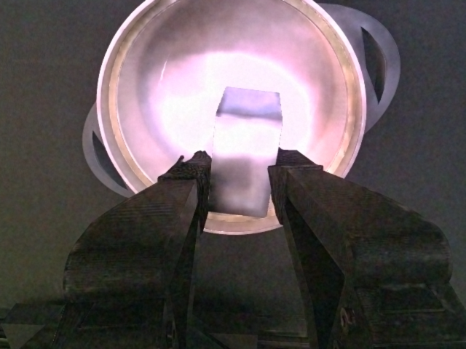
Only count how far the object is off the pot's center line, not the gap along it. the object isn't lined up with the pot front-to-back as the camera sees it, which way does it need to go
forward, toward the camera
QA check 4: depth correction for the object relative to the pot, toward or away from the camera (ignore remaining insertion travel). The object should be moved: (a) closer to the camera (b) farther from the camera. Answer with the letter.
a
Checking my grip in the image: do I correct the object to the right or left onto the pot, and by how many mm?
Left, 8.2 mm
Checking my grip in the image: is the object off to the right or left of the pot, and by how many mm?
Right, 8.2 mm
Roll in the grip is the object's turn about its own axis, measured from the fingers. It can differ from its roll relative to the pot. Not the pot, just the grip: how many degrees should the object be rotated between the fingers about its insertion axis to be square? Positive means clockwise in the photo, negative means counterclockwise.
-7°
